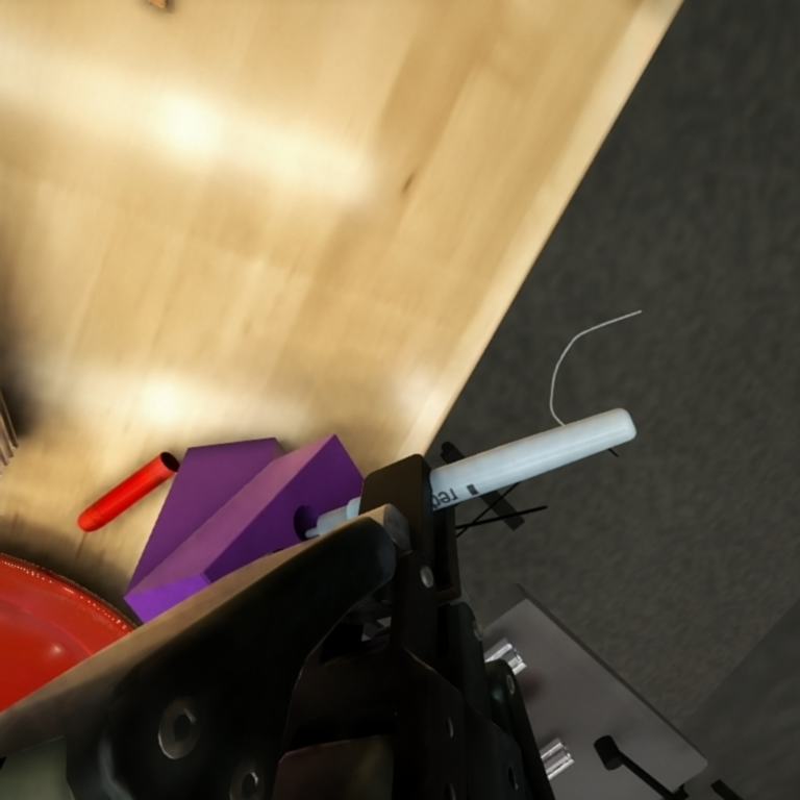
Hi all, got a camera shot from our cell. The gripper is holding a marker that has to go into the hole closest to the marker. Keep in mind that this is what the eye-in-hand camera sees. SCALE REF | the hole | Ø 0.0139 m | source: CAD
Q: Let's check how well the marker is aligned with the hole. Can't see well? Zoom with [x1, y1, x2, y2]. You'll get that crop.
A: [270, 490, 380, 600]
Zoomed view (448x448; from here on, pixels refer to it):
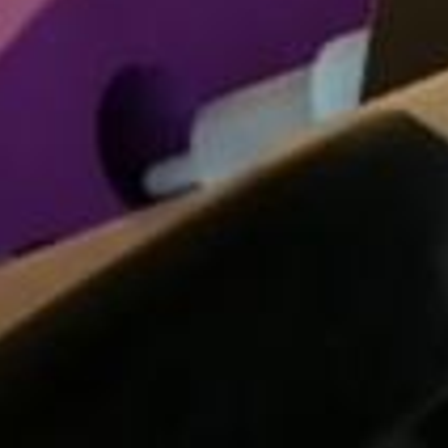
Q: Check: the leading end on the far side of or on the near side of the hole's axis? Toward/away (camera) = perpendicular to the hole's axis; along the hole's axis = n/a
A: Near side
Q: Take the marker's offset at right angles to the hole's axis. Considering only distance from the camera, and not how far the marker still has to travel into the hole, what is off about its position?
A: It is too close to the camera
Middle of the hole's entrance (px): [155, 140]
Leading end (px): [148, 183]
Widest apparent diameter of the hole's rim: 162 px
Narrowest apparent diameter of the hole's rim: 112 px
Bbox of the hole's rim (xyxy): [96, 61, 211, 221]
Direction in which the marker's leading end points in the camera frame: [-0.83, 0.38, 0.40]
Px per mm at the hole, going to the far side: 8.1
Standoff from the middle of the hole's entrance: 0 mm
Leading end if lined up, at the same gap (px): [157, 139]
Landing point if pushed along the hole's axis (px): [146, 184]
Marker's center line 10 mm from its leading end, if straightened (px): [233, 156]
